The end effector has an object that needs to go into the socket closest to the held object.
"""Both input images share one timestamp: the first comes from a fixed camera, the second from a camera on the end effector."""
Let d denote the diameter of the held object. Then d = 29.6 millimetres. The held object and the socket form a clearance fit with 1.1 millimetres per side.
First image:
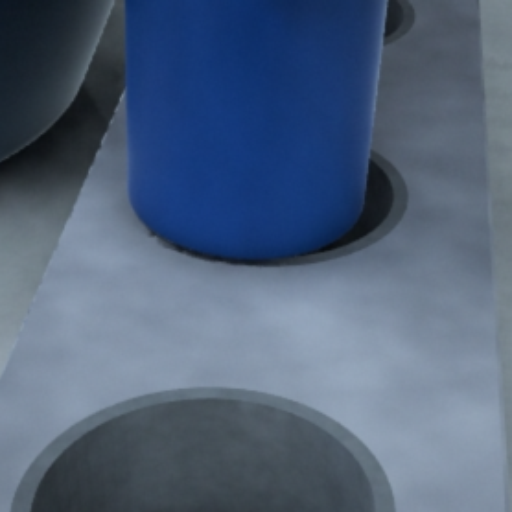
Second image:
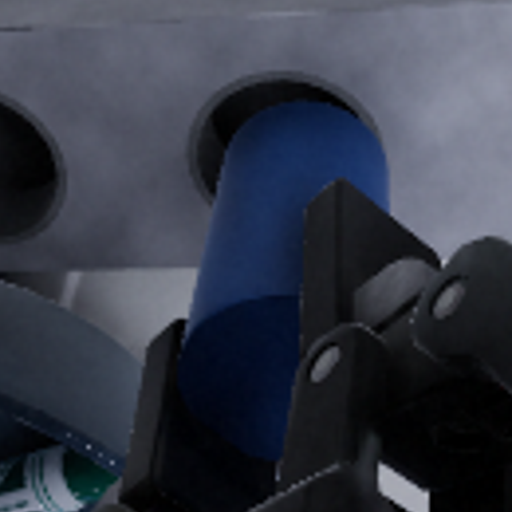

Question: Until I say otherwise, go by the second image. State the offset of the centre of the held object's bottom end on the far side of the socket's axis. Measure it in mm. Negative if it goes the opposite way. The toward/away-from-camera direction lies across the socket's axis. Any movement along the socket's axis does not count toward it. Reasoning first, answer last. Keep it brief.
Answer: The second image: leading end at (305,174), socket at (285,158)
The first image: leading end at (246,193), socket at (269,190)
Let g be the gap along the axis, d the offset away from the second image's camera, and s the offset to the right in the second image
s ≈ 4.0 mm
In the second image it looks 2.1 mm out along the axis: 0.52 g + 0.85 d - 0.01 s = 2.1
In the first image it looks -0.5 mm out along the axis: 0.86 g + 0.16 d - 0.48 s = -0.5
Solving: g = 1.3 mm, d = 1.7 mm
Final answer: +1.7
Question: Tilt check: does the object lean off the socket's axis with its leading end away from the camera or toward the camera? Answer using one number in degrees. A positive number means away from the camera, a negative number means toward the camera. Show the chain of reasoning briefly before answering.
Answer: If it were straight, the object would be seen about 32° from end-on
It's seen about 29° from end-on
Its back end leans 32 - 29 = 3° toward the camera, so its leading end points away from the camera
Final answer: +3
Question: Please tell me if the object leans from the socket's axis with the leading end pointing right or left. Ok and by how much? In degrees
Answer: left, 1 degree
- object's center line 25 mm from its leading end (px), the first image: (256,7)
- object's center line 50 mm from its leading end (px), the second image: (288,339)
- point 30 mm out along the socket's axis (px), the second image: (269,256)
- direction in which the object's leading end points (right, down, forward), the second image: [0.06, -0.32, 0.95]
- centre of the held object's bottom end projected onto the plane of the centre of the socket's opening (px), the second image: (306,170)
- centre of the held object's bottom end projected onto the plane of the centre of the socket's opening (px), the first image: (246,202)
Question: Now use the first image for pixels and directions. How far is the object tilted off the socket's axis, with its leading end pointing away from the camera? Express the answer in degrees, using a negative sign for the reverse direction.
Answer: +2
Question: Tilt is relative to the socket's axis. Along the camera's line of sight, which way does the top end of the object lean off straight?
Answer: Toward the camera
